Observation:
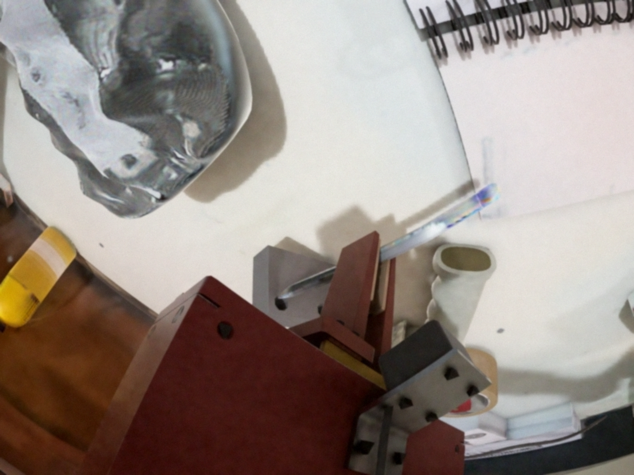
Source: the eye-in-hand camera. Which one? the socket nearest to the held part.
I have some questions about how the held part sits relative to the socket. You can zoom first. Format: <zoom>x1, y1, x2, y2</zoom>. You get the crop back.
<zoom>230, 250, 330, 350</zoom>
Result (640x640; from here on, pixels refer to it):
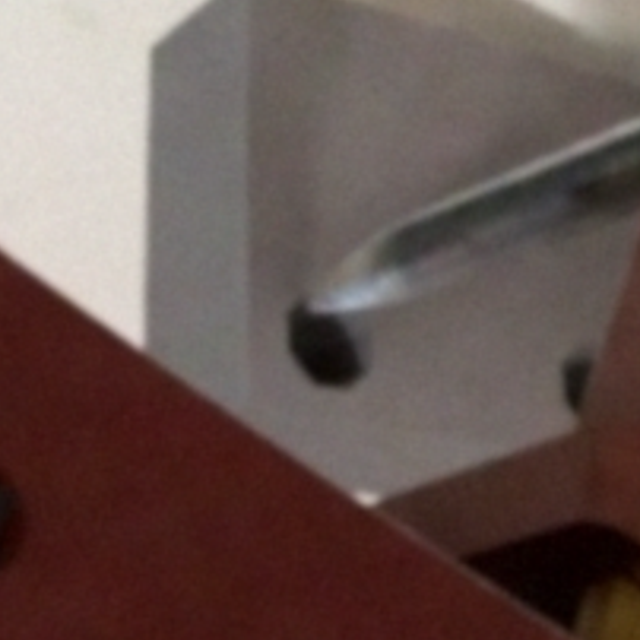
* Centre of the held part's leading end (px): [309, 304]
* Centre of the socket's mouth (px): [330, 340]
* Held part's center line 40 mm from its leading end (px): [568, 185]
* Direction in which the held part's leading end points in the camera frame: [-0.68, 0.40, 0.61]
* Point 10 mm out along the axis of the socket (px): [381, 312]
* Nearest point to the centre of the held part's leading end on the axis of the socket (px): [348, 330]
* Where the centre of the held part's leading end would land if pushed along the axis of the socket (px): [292, 315]
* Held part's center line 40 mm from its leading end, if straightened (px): [540, 170]
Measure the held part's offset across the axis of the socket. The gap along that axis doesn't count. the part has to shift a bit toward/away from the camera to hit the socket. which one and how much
away, 2.8 mm
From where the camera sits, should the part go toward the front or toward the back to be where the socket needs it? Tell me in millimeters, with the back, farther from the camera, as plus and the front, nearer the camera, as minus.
+2.8 mm
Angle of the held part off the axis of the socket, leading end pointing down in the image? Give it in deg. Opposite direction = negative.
-4
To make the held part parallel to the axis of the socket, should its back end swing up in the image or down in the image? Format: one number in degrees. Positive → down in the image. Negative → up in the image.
-4
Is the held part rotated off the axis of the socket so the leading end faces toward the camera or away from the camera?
Toward
